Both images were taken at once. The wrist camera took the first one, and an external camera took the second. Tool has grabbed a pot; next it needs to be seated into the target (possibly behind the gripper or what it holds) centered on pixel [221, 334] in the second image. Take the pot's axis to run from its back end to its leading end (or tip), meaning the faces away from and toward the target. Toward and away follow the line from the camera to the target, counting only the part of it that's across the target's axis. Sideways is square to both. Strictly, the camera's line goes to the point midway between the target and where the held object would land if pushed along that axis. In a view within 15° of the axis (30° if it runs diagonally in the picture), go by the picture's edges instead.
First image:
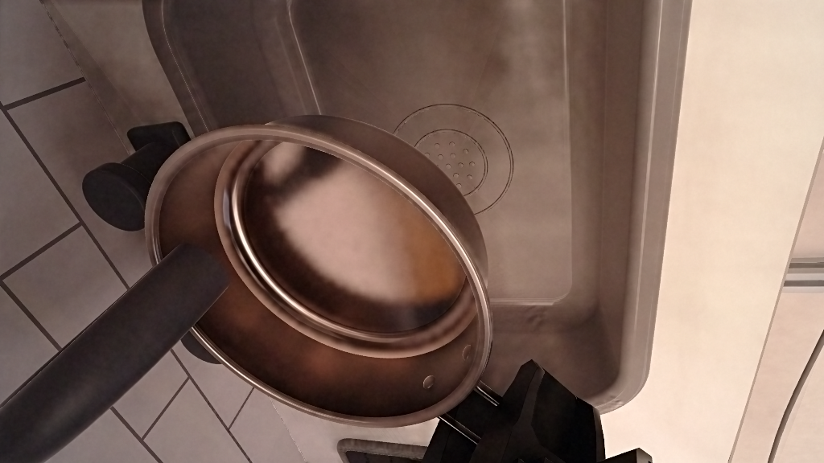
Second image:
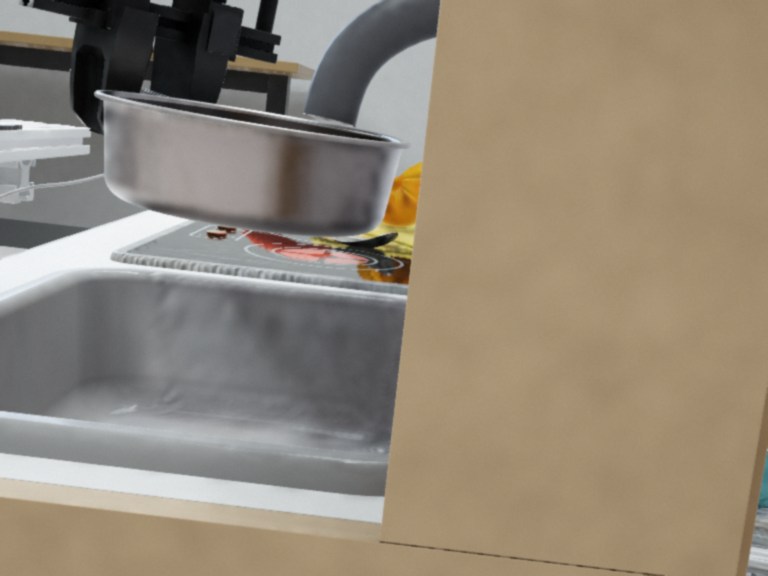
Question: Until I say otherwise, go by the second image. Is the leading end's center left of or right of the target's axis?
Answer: right
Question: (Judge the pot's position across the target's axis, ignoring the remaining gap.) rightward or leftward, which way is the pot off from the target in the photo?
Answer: rightward
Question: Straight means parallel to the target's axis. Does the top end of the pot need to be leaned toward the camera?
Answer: No
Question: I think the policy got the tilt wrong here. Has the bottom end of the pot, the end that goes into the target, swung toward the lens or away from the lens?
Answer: away
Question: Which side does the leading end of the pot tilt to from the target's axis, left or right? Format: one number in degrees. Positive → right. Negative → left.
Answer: -3
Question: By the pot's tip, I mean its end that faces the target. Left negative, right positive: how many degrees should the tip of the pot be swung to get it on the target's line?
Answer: 3°
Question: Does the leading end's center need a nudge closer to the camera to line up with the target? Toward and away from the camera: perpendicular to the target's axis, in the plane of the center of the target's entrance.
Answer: no
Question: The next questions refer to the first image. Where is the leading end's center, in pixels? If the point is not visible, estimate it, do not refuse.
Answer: [351, 244]
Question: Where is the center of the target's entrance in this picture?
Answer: [424, 232]
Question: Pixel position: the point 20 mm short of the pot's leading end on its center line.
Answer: [323, 285]
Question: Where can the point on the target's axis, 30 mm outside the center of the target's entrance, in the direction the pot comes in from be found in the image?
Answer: [406, 278]
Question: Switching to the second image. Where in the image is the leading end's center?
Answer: [244, 212]
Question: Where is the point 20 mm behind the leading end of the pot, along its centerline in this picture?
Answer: [253, 148]
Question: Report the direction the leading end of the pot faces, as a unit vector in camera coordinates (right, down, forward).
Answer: [-0.16, 0.97, 0.18]
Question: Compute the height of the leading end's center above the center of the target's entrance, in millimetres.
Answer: 45.4
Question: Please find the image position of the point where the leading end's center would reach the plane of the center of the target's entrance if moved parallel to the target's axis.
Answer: [231, 353]
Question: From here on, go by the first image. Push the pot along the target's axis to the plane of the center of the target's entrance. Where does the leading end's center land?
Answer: [390, 176]
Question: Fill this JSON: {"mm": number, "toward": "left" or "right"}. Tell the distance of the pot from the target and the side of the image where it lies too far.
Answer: {"mm": 21.7, "toward": "left"}
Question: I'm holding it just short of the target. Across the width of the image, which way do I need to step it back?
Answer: To the right.
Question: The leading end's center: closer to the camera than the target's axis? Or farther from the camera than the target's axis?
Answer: closer
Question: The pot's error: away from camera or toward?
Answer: Toward the camera.
